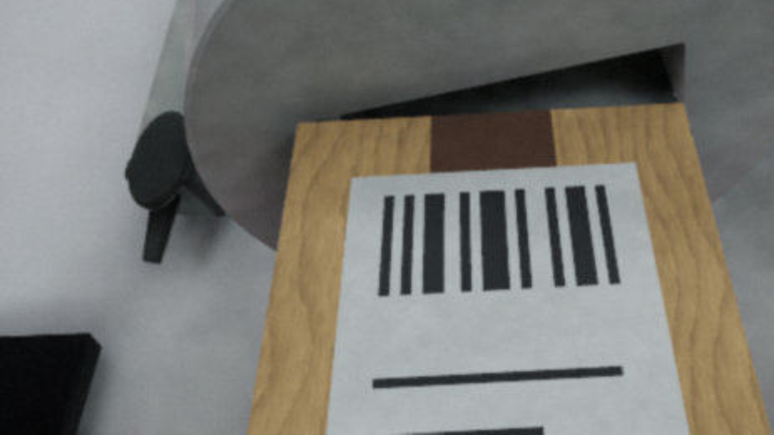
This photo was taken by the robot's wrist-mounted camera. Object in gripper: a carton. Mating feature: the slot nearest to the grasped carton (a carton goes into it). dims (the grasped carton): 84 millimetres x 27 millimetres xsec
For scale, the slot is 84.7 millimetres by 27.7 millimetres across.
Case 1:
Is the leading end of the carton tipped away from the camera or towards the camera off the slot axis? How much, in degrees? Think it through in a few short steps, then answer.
If it were straight, the carton would be seen about 51° from end-on
It's seen about 42° from end-on
Its rear end leans 51 - 42 = 9° towards the camera, so its leading end points away from the camera
Final answer: Away, 9 deg
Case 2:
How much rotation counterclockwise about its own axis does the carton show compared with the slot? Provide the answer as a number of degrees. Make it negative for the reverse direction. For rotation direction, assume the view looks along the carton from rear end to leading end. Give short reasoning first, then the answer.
Across its leading end, its midline runs from (307, 167) to (679, 148)
Matched to the slot, that would run from (311, 182) to (679, 132)
So it's rolled about 6° clockwise
Final answer: -6
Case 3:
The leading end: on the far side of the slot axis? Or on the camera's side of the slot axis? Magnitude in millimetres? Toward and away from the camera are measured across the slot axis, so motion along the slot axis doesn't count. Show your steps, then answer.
Leading end at (493, 158), slot at (507, 120)
Gap along the axis ≈ 12.0 mm
Pushed straight in, it lands at (485, 118)
Its miss has a component of 6.6 px towards the camera
Scale that way ≈ 2.79 px/mm
Offset = 6.6 / 2.79 = 2.4 mm
Final answer: Camera's side, 2.4 mm
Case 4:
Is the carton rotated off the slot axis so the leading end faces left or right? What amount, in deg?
Right, 6 deg
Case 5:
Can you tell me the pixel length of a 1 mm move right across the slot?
4.3
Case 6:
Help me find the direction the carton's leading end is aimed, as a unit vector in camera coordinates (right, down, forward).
[-0.03, -0.65, 0.76]
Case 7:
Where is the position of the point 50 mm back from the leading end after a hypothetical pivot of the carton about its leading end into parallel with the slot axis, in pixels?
(532, 354)
